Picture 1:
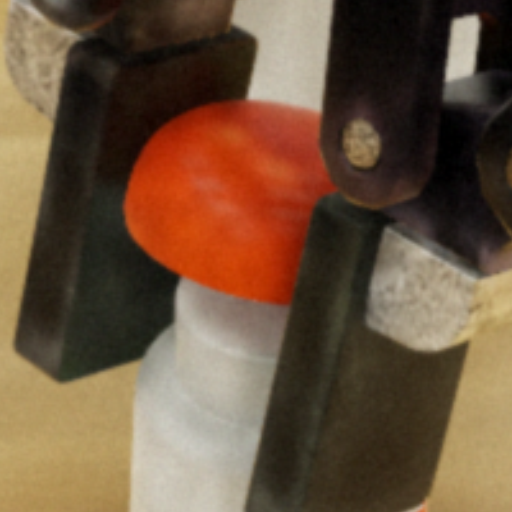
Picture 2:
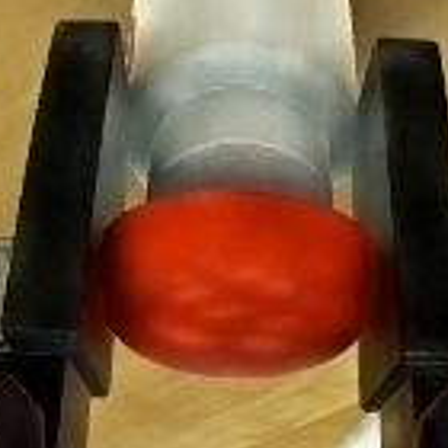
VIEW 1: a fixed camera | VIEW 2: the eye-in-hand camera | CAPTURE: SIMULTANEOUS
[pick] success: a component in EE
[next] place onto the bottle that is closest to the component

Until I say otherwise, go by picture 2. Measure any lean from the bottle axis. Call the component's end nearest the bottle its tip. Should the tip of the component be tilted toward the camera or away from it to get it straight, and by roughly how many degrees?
Away from the camera, 14°

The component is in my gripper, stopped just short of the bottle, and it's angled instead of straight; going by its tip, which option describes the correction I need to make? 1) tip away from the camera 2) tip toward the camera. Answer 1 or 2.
1

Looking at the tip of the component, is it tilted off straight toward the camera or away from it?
Toward

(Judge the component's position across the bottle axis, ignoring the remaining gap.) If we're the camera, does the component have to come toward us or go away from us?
away from us

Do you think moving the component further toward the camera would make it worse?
Yes
